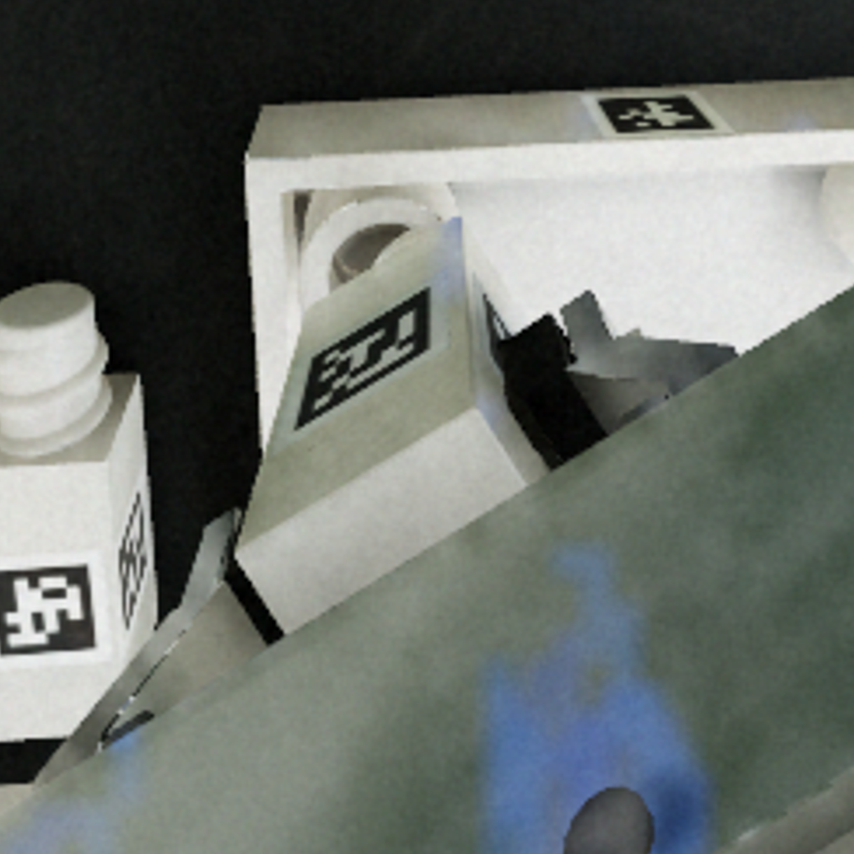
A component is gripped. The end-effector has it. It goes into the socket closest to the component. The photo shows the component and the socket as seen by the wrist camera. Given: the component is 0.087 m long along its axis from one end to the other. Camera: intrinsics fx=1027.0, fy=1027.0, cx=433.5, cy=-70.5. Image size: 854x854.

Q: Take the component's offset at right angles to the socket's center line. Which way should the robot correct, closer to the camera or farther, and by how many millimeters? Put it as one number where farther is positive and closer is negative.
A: +1.3 mm
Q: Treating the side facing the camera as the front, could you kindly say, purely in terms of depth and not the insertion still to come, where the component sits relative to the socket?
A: In front of it
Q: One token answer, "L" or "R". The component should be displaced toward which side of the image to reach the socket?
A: L
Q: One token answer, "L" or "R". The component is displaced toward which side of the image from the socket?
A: R
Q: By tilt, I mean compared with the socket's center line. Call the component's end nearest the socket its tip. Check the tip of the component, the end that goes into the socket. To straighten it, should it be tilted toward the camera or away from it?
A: Toward the camera
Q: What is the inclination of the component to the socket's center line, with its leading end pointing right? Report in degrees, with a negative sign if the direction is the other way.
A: 3
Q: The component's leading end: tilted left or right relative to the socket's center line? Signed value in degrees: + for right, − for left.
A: 3
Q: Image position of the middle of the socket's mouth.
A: (389, 279)
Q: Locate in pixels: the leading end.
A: (430, 276)
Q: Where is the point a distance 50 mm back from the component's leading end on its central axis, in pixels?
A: (430, 413)
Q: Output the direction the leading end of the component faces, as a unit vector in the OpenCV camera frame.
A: [0.00, -0.05, 1.00]
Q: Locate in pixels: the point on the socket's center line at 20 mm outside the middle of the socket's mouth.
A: (391, 337)
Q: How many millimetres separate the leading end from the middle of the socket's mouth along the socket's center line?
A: 2.7 mm
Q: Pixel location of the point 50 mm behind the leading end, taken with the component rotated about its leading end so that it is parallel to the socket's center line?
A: (451, 451)
